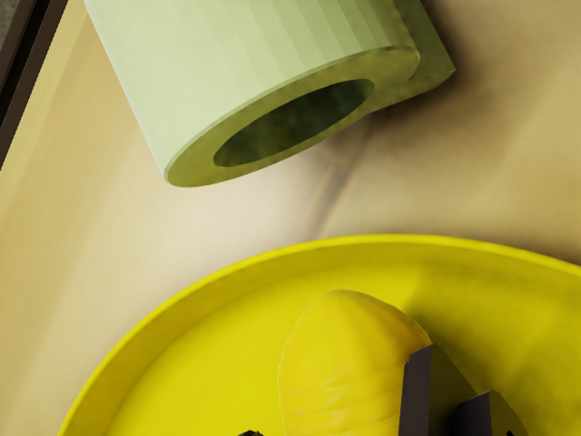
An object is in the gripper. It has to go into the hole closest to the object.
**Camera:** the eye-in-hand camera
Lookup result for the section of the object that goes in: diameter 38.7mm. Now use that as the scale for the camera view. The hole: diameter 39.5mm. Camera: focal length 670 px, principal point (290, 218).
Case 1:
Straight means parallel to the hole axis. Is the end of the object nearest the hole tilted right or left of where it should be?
right

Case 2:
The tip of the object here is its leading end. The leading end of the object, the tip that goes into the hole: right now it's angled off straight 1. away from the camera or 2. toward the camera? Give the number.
2

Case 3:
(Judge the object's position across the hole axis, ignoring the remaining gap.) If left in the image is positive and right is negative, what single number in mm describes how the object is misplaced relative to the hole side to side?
+9.1 mm

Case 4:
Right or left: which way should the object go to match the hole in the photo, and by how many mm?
Right, 9.1 mm

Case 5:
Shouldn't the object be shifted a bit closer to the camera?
Yes
